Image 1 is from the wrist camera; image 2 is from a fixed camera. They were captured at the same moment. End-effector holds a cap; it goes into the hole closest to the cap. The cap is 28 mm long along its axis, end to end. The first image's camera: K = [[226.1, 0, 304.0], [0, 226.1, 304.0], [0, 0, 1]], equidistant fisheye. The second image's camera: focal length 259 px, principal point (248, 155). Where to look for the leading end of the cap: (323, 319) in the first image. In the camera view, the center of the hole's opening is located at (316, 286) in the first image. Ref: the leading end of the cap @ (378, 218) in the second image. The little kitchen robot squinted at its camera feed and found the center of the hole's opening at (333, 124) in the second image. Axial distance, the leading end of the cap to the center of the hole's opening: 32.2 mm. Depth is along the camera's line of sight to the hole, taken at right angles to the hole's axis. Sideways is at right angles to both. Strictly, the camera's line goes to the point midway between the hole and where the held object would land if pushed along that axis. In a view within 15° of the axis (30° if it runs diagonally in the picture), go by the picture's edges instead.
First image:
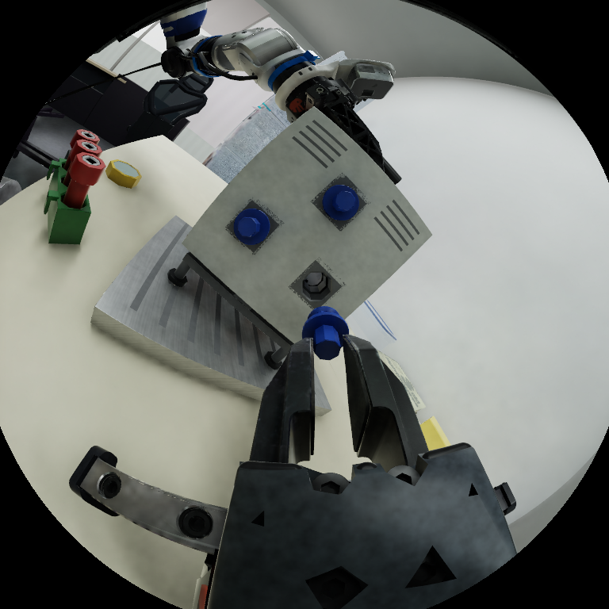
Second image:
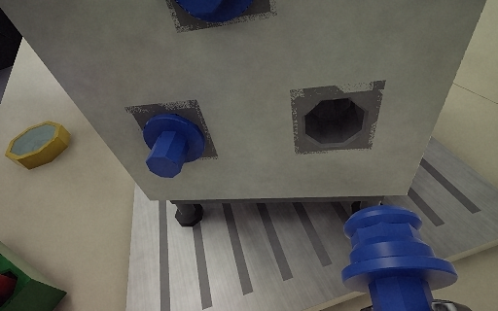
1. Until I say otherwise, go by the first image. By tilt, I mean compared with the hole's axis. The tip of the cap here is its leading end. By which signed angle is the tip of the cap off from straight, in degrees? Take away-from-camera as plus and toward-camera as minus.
-4°
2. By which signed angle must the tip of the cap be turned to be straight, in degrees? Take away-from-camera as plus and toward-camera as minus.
+4°
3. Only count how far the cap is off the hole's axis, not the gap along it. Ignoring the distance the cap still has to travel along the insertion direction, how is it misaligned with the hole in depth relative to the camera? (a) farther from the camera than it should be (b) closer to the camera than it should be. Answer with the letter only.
a
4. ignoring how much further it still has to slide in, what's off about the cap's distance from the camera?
it's too far
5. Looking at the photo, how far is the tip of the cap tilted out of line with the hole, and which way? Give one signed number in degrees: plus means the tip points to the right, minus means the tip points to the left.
4°
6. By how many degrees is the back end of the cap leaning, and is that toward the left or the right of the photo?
4°, toward the left.
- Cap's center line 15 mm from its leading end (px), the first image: (325, 334)
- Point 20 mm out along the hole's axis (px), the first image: (319, 296)
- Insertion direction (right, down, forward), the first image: [-0.03, -0.34, 0.94]
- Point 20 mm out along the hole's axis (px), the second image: (342, 169)
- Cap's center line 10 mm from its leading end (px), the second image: (389, 257)
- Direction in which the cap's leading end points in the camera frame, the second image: [0.05, -0.78, 0.63]
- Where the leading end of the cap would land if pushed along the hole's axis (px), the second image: (355, 135)
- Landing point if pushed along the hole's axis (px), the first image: (318, 300)
